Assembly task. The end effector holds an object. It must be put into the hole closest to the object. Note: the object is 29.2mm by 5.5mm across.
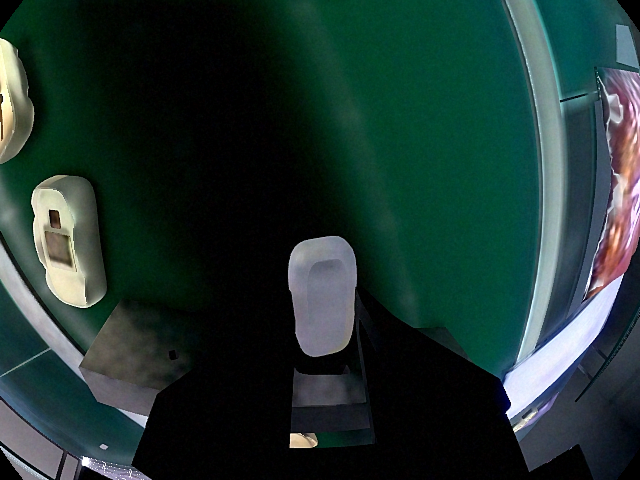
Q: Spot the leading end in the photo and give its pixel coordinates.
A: [325, 352]
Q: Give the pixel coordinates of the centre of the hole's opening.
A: [323, 369]
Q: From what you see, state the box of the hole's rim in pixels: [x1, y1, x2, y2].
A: [294, 363, 350, 374]
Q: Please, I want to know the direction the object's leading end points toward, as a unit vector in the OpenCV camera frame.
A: [0.03, 0.87, 0.49]
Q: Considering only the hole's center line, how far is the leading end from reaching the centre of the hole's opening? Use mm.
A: 8 mm
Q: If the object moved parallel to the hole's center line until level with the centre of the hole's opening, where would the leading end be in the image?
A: [322, 361]
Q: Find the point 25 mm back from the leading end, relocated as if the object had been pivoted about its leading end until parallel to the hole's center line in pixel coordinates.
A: [337, 318]
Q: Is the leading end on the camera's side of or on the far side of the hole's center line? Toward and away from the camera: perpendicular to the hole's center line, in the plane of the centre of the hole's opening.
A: far side
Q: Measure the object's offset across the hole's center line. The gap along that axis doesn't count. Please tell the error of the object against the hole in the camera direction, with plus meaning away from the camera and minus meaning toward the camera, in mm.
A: +6 mm
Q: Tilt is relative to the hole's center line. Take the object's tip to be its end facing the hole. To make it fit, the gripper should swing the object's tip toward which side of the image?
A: Left
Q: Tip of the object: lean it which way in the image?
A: Left
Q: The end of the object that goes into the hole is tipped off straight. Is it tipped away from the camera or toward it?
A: away
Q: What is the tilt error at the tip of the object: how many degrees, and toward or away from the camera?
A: 12° away from the camera
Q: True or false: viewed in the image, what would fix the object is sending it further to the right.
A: True
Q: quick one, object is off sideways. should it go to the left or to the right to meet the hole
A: to the right
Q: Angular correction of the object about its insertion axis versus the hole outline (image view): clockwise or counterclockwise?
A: clockwise
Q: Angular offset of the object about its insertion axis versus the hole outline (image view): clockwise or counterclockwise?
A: counterclockwise
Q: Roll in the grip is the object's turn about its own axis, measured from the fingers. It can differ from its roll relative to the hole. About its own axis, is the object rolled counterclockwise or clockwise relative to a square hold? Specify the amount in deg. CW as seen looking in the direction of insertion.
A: counterclockwise, 13°
